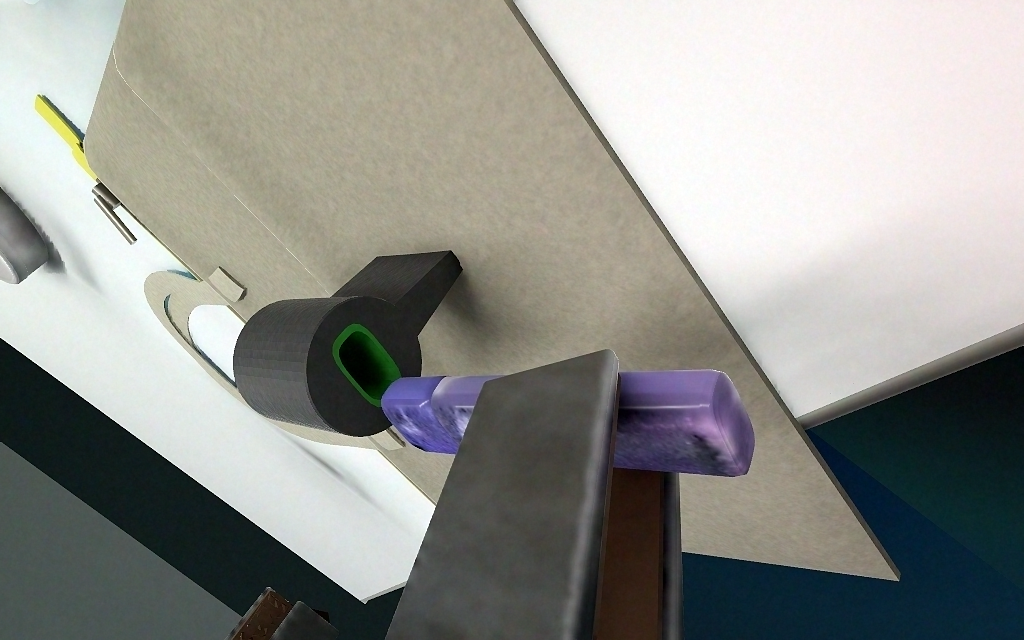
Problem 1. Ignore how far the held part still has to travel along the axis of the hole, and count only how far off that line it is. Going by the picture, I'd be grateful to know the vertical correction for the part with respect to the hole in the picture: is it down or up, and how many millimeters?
Up, 12 mm
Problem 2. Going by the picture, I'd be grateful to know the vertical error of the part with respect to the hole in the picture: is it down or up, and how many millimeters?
Down, 12 mm
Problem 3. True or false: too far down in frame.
True
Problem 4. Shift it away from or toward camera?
Away
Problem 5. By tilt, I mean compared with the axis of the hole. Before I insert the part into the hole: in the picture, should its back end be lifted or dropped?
Dropped
